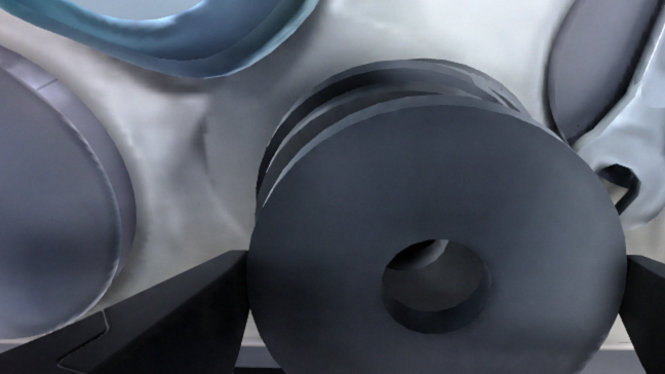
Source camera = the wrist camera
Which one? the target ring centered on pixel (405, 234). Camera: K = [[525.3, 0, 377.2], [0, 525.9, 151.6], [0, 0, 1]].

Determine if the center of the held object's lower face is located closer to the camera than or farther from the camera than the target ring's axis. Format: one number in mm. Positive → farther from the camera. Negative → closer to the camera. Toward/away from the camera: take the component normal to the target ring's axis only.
-4.0
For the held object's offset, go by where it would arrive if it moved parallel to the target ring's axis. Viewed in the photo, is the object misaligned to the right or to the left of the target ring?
Right
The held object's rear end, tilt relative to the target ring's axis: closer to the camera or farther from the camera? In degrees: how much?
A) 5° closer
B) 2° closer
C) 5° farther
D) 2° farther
A
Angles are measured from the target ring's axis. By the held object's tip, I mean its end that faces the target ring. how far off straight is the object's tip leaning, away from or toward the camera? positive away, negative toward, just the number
+5°
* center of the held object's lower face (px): [431, 267]
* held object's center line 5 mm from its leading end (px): [434, 281]
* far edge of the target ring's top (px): [419, 349]
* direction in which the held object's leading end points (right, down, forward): [0.00, -0.33, 0.94]
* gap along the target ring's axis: 19.4 mm
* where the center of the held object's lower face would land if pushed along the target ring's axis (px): [424, 218]
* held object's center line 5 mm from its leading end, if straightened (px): [434, 282]
